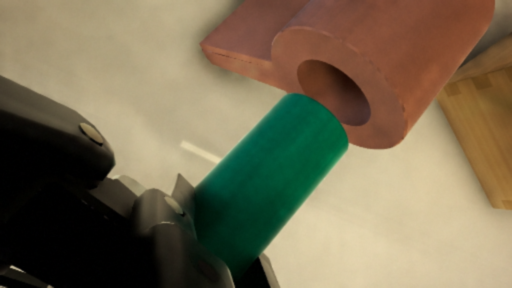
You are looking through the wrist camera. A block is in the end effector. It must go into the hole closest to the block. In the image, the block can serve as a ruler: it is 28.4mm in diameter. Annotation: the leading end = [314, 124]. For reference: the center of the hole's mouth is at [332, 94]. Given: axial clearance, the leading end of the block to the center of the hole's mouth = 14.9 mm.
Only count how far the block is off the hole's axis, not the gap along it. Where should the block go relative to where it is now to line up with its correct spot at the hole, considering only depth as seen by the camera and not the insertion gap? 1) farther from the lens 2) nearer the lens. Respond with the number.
1

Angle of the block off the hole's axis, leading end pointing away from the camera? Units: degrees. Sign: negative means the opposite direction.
3

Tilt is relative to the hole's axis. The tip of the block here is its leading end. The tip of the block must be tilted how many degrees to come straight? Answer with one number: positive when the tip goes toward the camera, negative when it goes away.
+3°

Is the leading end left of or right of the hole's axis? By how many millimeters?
2.2 mm right

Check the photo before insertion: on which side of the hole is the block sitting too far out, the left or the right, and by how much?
The right, 2.2 mm
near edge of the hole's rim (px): [347, 75]
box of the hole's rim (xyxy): [297, 59, 370, 125]
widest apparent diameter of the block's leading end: 84 px
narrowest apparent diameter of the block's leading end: 39 px
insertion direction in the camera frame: [0.65, -0.71, 0.27]
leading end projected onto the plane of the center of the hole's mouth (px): [340, 94]
